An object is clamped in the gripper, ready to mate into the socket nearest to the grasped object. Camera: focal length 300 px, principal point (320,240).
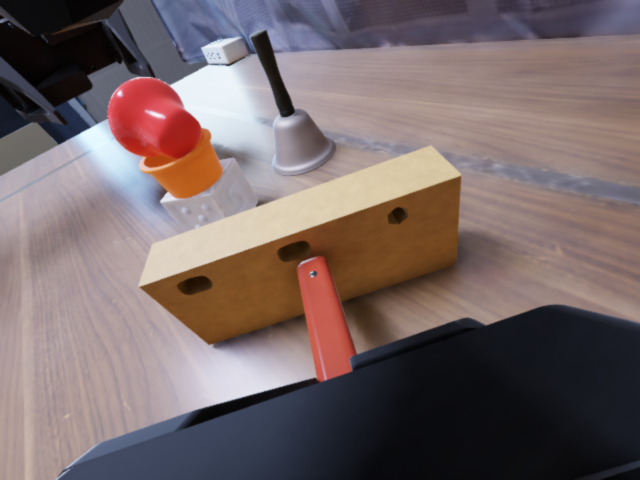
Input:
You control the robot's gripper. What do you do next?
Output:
Swing the object's tail end 4° further from the camera, pivoting on its leading end. Move the object 8.0 mm to the left and 8.5 mm nearer to the camera. Then push it straight in.
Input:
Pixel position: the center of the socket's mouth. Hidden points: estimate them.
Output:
(294,251)
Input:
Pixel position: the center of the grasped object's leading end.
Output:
(311,262)
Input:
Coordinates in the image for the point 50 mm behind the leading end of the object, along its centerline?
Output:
(332,343)
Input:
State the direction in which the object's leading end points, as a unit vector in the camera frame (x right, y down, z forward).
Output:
[-0.19, -0.61, 0.77]
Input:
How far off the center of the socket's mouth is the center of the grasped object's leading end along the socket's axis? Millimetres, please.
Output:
2.6 mm
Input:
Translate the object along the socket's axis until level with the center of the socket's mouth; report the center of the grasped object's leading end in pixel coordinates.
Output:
(311,259)
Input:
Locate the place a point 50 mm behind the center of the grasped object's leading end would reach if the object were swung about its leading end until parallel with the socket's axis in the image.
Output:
(331,348)
